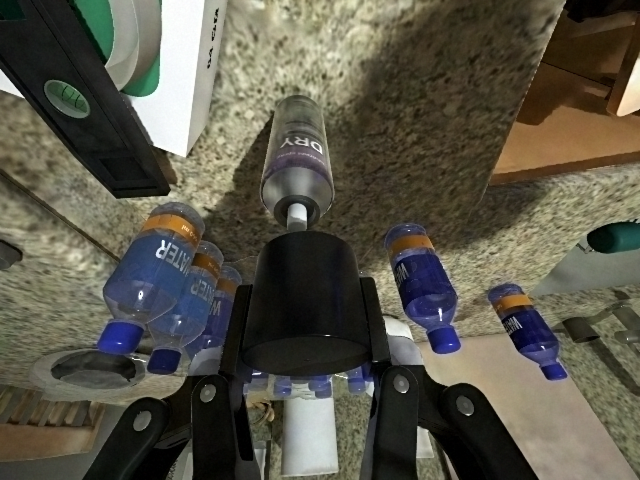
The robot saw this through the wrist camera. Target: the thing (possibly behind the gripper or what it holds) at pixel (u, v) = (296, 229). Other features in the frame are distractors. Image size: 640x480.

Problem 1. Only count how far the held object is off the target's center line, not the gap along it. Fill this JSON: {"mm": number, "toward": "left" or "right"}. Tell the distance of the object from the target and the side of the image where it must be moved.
{"mm": 6.0, "toward": "left"}
